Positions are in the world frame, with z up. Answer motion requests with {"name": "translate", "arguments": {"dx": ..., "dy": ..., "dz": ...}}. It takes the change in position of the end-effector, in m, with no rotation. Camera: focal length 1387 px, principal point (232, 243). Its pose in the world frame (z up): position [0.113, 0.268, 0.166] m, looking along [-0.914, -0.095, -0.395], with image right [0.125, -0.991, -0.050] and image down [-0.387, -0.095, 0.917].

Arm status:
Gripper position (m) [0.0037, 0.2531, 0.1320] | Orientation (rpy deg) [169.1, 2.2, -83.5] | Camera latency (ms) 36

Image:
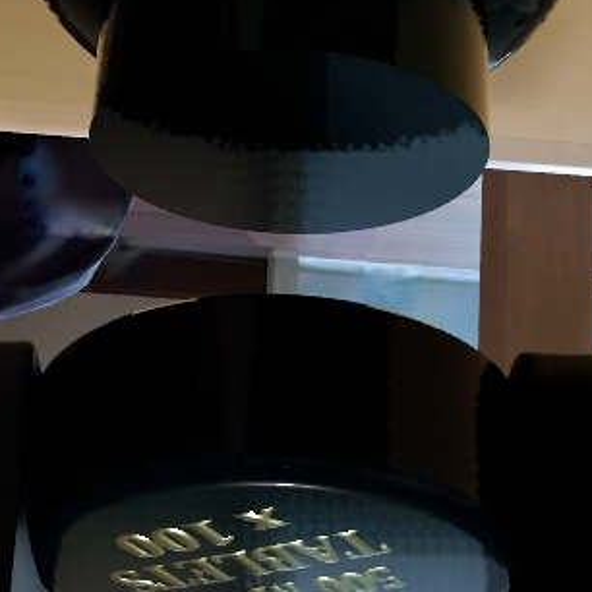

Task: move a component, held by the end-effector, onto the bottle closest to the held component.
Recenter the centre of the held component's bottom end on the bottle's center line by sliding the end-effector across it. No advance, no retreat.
{"name": "translate", "arguments": {"dx": 0.0171, "dy": 0.0023, "dz": 0.0000}}
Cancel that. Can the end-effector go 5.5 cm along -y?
{"name": "translate", "arguments": {"dx": 0.0000, "dy": -0.0550, "dz": 0.0000}}
